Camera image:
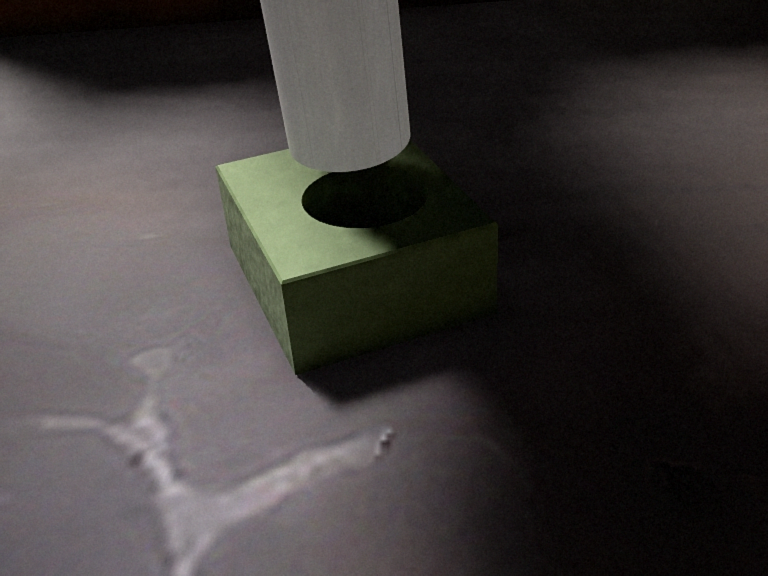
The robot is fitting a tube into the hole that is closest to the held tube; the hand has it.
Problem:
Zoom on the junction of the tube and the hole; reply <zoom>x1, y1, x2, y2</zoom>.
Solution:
<zoom>170, 0, 550, 380</zoom>
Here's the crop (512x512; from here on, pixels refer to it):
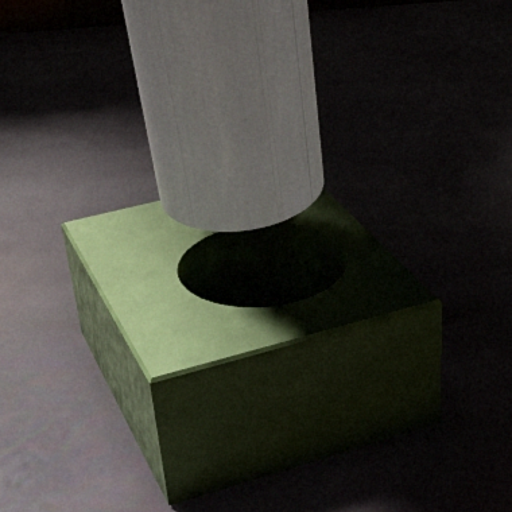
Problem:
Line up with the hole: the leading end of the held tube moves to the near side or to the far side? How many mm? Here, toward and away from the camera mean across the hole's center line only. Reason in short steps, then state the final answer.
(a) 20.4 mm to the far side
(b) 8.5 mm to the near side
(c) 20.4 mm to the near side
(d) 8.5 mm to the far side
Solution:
Bottom at x=241, y=187, hole at x=262, y=262
Gap along the axis ≈ 10.6 mm
Pushed straight in, it lands at x=246, y=240
Its miss has a component of 23.0 px to the far side
Scale that way ≈ 2.7 px/mm
Offset = 23.0 / 2.7 = 8.5 mm
Answer: b
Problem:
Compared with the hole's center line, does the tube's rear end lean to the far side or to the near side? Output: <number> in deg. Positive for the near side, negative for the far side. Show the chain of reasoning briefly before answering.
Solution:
Bottom at x=241, y=187
30 mm back along its center line: x=218, y=23
If it were straight, that would be at x=226, y=18
The difference has a component of 3.9 px to the near side
At about 2.0 px/mm, that's 3.9 / 2.0 = 2.0 mm
Its rear end leans asin(2.0 / 30) = 4° that way, so its bottom points to the far side
Answer: 4
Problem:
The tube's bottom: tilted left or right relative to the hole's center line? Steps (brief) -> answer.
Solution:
Bottom at x=241, y=187
30 mm back along its center line: x=218, y=23
If it were straight, that would be at x=226, y=18
The difference has a component of 8.2 px left
At about 6.21 px/mm, that's 8.2 / 6.21 = 1.3 mm
Its rear end leans asin(1.3 / 30) = 2° that way, so its bottom points right
Answer: right
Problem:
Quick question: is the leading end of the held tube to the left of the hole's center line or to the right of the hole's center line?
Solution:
left
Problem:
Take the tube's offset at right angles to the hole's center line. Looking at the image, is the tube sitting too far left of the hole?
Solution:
Yes
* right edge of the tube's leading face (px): x=323, y=177
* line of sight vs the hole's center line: 61 degrees
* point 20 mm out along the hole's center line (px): x=253, y=157
